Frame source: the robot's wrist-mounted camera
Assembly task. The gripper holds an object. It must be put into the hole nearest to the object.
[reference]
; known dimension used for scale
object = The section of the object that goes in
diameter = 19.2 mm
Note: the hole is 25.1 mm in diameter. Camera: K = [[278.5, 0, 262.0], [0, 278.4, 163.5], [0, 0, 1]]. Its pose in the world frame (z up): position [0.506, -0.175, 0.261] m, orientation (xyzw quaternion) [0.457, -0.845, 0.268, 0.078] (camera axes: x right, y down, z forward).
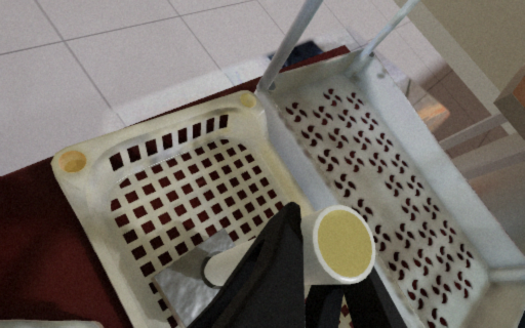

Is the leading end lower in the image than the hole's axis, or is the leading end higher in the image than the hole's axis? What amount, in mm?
Lower, 1 mm

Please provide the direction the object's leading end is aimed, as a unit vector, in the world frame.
[0.01, 0.00, -1.00]

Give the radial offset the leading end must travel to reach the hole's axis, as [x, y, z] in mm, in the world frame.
[-1.2, -3.1, 0.0]

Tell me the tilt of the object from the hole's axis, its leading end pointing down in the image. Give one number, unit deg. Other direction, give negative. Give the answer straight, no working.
-0.3

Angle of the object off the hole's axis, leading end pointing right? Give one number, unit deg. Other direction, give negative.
-0.2

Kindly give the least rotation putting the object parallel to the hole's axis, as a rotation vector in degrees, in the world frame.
[0, 0, 0]
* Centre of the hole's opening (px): [218, 269]
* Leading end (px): [215, 270]
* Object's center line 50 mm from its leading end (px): [236, 265]
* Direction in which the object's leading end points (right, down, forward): [-0.38, 0.38, 0.84]

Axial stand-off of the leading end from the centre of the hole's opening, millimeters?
Unclear from nearly end-on: roughly 0 to 19 mm. A look from the side would settle it.
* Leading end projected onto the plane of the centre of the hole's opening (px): [213, 271]
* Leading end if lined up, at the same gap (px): [219, 269]
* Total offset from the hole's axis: 3 mm
